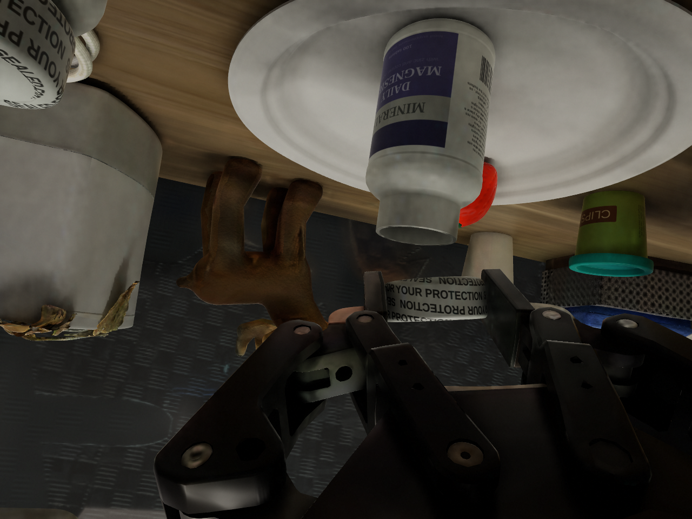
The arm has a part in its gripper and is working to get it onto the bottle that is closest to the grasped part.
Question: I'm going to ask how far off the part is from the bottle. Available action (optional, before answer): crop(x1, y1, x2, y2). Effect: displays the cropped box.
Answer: crop(330, 160, 540, 370)
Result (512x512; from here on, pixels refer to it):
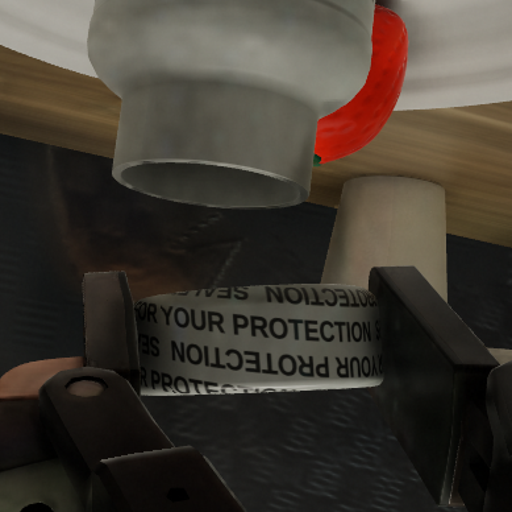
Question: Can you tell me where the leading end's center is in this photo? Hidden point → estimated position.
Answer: (248, 295)
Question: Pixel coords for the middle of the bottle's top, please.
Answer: (208, 186)
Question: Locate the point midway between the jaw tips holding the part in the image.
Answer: (243, 322)
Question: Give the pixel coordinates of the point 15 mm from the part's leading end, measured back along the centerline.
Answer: (255, 389)
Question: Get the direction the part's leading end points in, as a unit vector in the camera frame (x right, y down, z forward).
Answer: [-0.04, -0.99, 0.14]
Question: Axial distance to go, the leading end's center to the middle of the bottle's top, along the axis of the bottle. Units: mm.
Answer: 16.5 mm
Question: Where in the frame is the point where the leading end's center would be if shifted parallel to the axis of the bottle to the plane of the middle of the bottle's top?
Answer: (260, 196)
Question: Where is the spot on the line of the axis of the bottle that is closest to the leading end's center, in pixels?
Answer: (195, 286)
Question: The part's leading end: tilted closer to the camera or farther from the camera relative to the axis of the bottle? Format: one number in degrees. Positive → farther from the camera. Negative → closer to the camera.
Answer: -2.3
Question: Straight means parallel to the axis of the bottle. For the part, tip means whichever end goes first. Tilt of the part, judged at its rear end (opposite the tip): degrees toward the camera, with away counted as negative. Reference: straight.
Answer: -2.3°
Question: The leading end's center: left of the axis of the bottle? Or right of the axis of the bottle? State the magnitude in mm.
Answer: right, 8.5 mm
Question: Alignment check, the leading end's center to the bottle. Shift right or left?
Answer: left
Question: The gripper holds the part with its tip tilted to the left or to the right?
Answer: The tip is tilted to the left.
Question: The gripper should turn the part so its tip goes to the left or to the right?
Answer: So the tip goes to the right.
